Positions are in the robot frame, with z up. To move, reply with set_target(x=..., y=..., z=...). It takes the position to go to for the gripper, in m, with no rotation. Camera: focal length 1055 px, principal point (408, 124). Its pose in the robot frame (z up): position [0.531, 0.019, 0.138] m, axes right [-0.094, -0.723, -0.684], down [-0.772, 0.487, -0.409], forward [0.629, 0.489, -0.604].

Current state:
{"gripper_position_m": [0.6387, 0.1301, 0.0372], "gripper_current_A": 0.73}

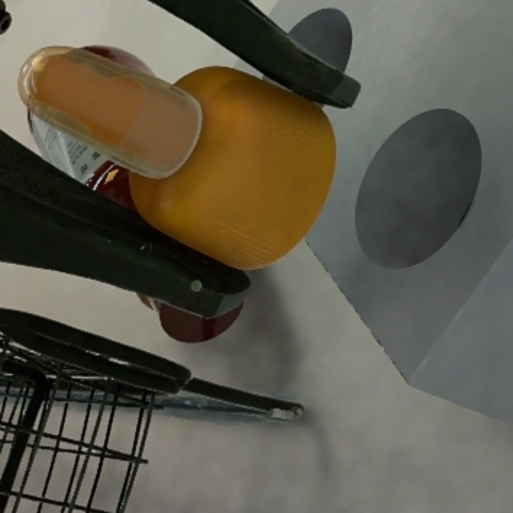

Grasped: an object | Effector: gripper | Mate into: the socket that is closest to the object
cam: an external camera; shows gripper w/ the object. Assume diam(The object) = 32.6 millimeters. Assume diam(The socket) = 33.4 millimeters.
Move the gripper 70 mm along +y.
set_target(x=0.6387, y=0.2001, z=0.0372)

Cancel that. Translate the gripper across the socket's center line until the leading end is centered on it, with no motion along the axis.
set_target(x=0.6443, y=0.1192, z=0.0372)
